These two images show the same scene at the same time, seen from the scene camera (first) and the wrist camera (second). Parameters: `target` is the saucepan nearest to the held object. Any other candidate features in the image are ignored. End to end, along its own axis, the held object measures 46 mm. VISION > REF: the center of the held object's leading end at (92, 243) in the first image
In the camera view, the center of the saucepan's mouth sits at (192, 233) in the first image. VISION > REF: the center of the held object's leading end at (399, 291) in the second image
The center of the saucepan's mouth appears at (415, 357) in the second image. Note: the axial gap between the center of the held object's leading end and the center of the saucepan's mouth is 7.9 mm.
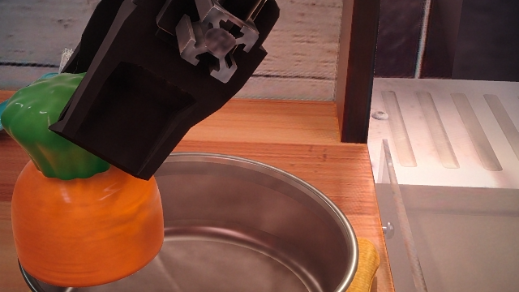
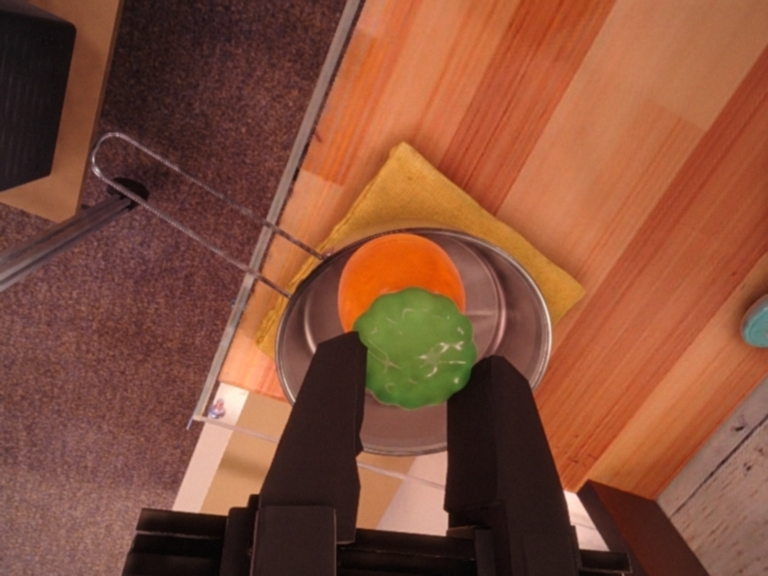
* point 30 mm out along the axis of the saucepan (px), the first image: (191, 139)
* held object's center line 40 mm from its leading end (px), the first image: (74, 105)
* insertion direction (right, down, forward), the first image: [-0.03, 0.89, 0.46]
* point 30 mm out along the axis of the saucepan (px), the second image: (428, 412)
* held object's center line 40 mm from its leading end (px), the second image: (413, 356)
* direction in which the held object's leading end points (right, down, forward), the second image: [-0.05, -0.37, 0.93]
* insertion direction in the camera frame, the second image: [-0.07, -0.41, 0.91]
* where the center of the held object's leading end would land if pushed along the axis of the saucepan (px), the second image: (396, 280)
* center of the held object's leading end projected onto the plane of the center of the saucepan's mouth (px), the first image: (94, 268)
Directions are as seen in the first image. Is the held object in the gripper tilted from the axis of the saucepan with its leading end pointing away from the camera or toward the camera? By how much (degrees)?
away, 2°
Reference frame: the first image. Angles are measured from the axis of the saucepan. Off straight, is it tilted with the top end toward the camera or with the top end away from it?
Top toward
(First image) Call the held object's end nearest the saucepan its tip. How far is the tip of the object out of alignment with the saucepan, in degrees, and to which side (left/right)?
2 degrees, right
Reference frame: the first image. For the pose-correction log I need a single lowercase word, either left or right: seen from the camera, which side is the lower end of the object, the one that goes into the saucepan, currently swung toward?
right
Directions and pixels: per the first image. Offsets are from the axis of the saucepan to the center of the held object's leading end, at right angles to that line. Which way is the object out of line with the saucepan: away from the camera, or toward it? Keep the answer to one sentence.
It is out of line toward the camera.
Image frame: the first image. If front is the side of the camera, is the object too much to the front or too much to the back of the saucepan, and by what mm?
Too much to the front, 14 mm.
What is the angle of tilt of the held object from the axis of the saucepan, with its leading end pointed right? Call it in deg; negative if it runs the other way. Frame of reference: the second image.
+1
